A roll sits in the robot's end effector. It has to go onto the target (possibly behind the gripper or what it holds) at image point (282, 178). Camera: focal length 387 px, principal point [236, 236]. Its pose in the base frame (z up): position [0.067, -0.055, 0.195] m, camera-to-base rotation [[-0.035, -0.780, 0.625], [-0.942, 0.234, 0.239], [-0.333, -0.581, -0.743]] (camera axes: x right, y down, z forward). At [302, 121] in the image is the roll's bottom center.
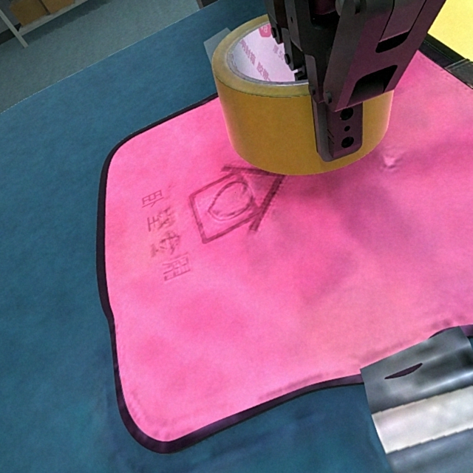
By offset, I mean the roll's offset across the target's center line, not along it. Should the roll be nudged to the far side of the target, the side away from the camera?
No

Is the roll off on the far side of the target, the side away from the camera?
Yes

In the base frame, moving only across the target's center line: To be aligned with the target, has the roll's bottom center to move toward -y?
No

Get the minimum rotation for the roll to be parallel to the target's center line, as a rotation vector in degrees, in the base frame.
[-9, -1, 0]

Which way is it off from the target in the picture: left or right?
Right

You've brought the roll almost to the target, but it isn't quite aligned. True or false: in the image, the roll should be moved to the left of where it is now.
True

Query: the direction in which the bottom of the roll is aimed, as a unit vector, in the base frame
[-0.03, 0.16, -0.99]

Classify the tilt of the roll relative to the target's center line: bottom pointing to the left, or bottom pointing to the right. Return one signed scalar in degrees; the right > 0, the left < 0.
-9

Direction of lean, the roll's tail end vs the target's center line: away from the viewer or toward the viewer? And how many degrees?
1° away

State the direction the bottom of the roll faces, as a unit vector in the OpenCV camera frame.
[0.18, 0.63, 0.76]

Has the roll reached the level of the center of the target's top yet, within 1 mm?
No

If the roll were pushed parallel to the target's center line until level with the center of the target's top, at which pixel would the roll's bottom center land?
[313, 162]

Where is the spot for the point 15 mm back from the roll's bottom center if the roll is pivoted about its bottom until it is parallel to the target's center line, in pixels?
[297, 101]
